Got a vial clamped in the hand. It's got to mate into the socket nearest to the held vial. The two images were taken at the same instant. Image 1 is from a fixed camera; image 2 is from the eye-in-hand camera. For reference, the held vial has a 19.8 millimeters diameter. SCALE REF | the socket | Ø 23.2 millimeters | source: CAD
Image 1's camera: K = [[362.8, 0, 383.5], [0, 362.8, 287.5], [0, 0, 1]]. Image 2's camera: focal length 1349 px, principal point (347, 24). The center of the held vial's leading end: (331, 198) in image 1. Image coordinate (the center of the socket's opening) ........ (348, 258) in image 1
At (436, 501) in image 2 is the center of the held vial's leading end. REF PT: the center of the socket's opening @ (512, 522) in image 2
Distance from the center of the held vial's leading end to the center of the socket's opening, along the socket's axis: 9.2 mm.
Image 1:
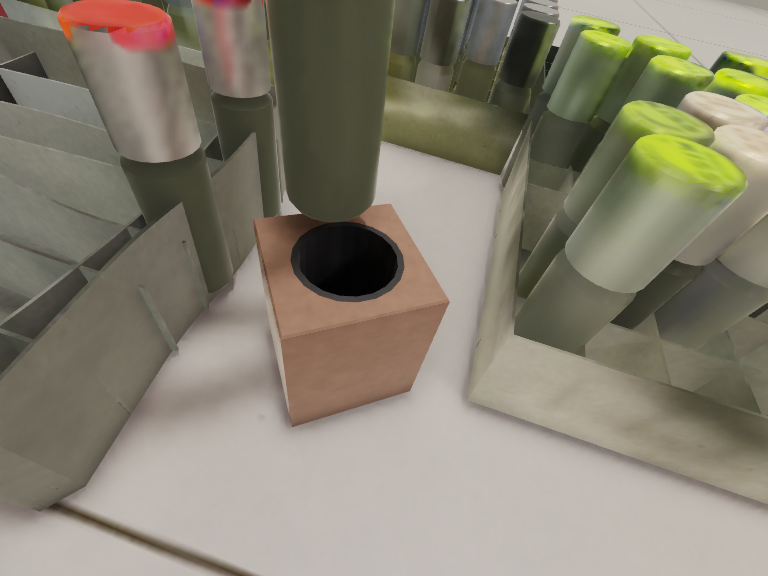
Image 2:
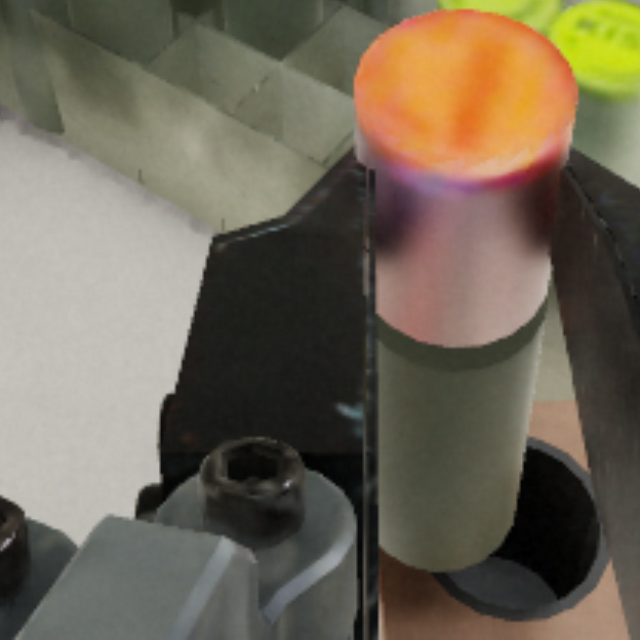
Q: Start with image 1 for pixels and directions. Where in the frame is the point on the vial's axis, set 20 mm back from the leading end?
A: (331, 109)
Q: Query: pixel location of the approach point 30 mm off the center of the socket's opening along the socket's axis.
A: (360, 134)
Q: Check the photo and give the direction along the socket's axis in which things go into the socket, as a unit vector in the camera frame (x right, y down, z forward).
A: [-0.14, 0.65, 0.75]
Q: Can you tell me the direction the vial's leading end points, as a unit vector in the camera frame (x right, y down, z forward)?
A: [-0.10, 0.66, 0.74]
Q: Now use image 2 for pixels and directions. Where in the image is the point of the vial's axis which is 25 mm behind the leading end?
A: (444, 398)
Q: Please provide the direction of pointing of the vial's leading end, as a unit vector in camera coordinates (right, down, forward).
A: [0.01, 0.72, 0.69]
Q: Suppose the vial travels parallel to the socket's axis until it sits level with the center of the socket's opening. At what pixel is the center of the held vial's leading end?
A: (432, 537)
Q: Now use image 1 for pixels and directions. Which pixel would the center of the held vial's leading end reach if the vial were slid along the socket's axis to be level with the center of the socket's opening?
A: (330, 229)
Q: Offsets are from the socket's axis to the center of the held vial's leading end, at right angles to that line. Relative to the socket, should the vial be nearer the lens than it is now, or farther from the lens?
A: Nearer
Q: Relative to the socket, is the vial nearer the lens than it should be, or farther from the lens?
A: Farther
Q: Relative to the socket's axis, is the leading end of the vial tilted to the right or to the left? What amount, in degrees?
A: Right, 2.1 deg
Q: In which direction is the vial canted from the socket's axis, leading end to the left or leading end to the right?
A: Right
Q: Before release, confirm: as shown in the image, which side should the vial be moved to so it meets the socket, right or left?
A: Right
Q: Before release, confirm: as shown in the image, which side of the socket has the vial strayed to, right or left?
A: Left
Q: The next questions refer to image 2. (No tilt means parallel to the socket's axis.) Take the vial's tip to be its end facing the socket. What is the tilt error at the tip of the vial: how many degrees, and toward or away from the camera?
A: 2.1° away from the camera
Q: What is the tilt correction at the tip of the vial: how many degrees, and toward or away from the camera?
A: 2.1° toward the camera
